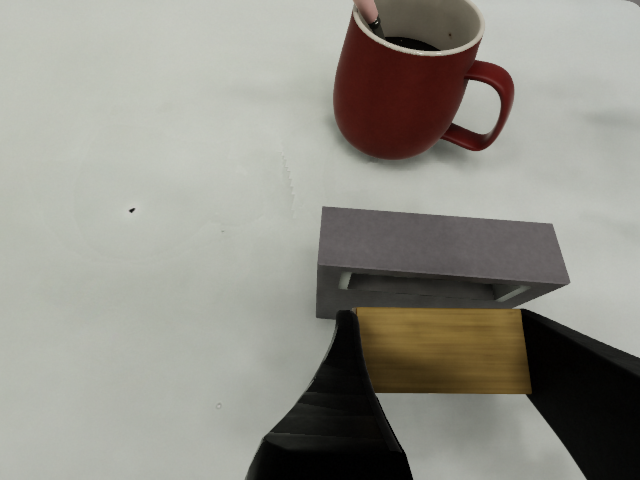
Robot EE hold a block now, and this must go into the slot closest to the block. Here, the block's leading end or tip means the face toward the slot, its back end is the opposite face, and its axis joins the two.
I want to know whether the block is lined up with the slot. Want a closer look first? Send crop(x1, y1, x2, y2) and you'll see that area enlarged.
crop(280, 150, 610, 480)
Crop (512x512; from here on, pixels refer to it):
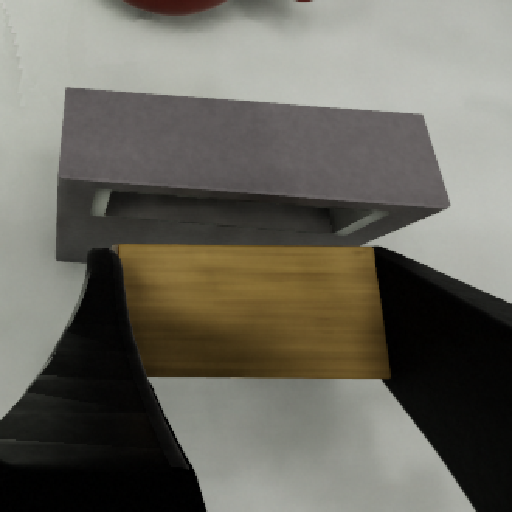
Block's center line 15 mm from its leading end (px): (239, 311)
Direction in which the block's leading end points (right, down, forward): [0.01, -0.97, 0.23]
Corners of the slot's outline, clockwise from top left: (111, 191), (375, 211), (333, 233), (103, 215)

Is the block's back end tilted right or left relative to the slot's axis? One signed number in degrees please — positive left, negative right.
1
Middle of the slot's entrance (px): (229, 213)

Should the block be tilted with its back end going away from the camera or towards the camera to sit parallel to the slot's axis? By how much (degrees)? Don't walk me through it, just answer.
14° towards
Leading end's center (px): (234, 245)
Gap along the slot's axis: 8 mm

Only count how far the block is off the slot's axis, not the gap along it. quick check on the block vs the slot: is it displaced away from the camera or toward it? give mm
toward the camera, 2 mm

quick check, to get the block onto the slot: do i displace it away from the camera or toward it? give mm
away from the camera, 2 mm
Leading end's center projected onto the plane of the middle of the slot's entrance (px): (231, 211)
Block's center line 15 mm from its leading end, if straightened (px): (240, 311)
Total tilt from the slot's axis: 14°
